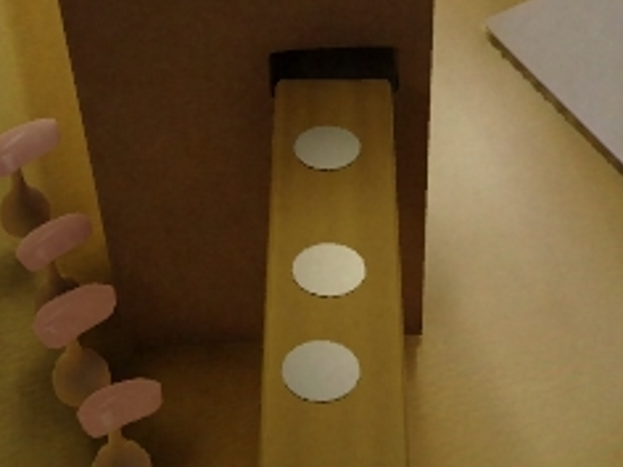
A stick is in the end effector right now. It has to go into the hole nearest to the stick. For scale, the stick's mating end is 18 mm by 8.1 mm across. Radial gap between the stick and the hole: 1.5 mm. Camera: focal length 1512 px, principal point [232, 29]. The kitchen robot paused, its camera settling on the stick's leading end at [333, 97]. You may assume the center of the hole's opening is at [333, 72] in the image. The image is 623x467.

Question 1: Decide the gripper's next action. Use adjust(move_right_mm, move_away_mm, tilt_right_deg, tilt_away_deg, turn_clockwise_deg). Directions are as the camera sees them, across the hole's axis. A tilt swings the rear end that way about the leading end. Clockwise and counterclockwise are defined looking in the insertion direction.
adjust(0.4, 0.5, 3, 8, -1)
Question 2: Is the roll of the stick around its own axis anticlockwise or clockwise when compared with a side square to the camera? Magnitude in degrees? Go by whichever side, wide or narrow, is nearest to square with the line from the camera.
0 degrees
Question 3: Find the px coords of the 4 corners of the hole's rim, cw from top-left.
[266, 51], [399, 44], [399, 92], [270, 99]
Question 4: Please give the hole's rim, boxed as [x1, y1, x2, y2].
[266, 44, 399, 99]
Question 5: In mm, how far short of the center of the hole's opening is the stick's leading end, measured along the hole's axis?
5.9 mm
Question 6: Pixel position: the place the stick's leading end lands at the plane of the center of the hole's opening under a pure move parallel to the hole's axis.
[331, 70]
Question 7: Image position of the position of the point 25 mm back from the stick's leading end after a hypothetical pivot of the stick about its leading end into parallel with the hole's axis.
[342, 221]
